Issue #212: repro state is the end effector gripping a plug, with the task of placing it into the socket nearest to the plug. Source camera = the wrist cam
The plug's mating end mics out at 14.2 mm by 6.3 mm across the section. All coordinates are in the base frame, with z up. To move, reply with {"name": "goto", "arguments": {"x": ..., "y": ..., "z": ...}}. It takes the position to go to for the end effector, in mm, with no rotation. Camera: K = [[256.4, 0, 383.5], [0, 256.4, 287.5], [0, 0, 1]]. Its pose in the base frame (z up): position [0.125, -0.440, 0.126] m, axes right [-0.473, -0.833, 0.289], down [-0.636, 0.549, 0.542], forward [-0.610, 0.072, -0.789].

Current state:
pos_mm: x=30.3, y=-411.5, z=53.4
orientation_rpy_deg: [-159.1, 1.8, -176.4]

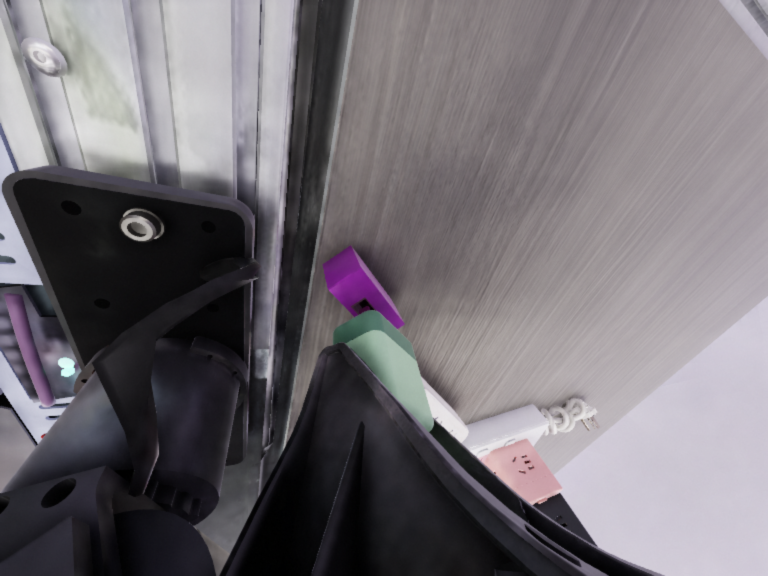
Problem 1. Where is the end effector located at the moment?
x=30.3, y=-411.5, z=53.4
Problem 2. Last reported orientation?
[-159.1, 1.8, -176.4]
